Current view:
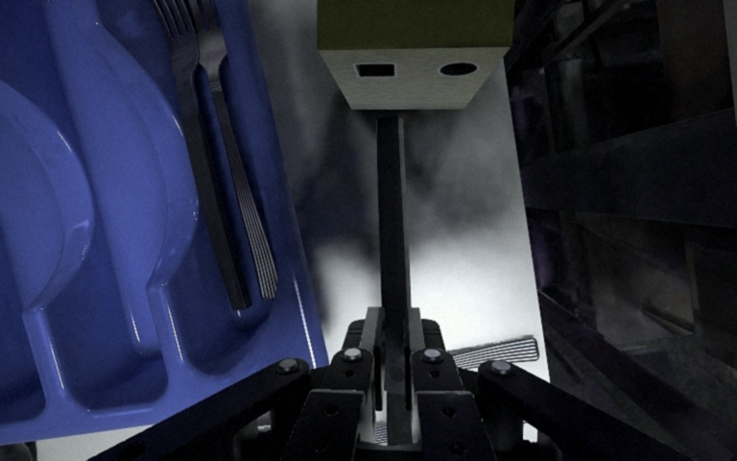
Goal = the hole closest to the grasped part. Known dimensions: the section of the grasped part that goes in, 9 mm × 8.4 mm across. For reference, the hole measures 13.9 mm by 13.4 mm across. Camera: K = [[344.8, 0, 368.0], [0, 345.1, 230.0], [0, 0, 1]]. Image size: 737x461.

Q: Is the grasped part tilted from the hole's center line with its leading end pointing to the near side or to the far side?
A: Near side
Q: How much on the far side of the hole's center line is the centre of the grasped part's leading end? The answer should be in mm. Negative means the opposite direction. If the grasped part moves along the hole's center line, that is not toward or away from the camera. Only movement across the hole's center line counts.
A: -0.1
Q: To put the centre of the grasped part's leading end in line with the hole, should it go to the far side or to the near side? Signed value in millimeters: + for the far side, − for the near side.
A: 0.1
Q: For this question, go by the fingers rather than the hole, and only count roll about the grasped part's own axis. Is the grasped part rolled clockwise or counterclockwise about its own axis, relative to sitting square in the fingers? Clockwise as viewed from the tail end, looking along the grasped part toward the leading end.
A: Counterclockwise
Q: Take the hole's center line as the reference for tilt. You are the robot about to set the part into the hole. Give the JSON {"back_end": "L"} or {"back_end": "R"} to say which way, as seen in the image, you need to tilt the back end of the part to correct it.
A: {"back_end": "L"}
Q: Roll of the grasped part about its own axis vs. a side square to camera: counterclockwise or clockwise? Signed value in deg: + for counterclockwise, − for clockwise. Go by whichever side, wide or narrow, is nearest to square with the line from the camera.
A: 16
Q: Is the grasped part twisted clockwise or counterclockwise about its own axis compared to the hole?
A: Counterclockwise
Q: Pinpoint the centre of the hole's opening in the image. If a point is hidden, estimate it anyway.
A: [375, 70]
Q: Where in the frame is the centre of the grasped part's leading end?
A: [389, 118]
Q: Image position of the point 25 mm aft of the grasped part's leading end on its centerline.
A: [392, 184]
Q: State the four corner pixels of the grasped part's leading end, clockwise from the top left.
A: [375, 118], [397, 115], [403, 119], [382, 121]
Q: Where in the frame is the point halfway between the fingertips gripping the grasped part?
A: [394, 329]
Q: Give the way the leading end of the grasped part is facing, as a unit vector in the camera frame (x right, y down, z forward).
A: [-0.05, -0.99, -0.14]
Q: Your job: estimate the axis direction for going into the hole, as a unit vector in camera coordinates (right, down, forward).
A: [0.02, -0.99, -0.11]
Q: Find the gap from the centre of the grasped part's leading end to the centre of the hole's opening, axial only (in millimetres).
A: 17.7
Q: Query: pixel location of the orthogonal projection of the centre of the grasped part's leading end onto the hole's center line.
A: [374, 118]
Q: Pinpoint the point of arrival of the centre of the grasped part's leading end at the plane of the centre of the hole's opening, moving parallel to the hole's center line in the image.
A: [391, 70]
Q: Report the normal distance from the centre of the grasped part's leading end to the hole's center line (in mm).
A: 5.7
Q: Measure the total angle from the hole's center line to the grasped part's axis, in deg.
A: 4
